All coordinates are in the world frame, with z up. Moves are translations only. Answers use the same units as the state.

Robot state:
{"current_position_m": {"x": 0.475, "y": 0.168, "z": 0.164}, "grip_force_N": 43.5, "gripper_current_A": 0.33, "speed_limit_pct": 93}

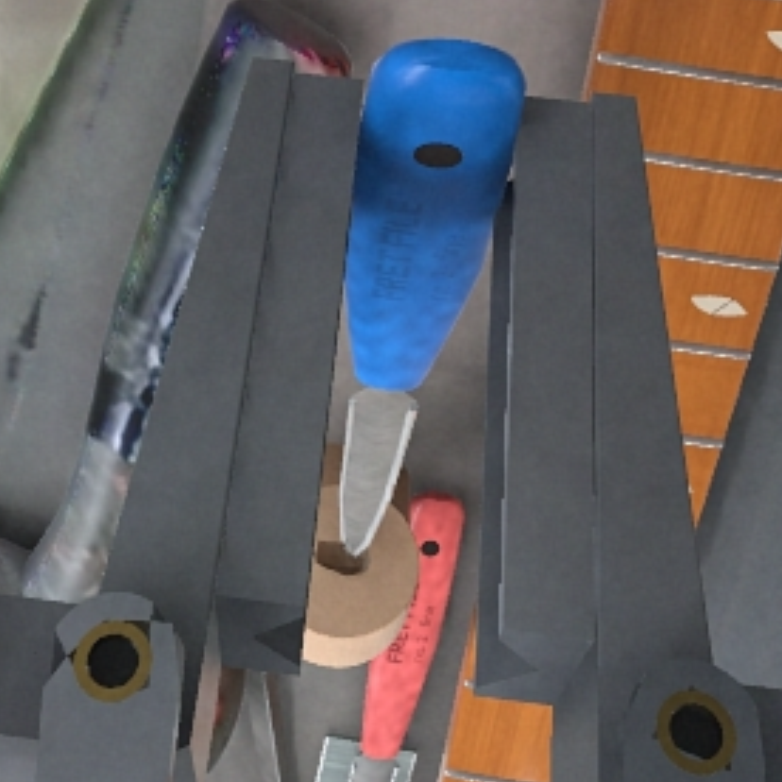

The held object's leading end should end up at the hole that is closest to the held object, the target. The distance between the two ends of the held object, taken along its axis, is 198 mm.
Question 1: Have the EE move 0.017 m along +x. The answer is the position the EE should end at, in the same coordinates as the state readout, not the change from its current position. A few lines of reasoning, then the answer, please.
Now at {"x": 0.475, "y": 0.168, "z": 0.164}
Move by {"x": 0.017, "y": 0.000, "z": 0.000}
x: 0.475 + 0.017 = 0.492
y: 0.168 + 0.000 = 0.168
z: 0.164 + 0.000 = 0.164
Final answer: {"x": 0.492, "y": 0.168, "z": 0.164}
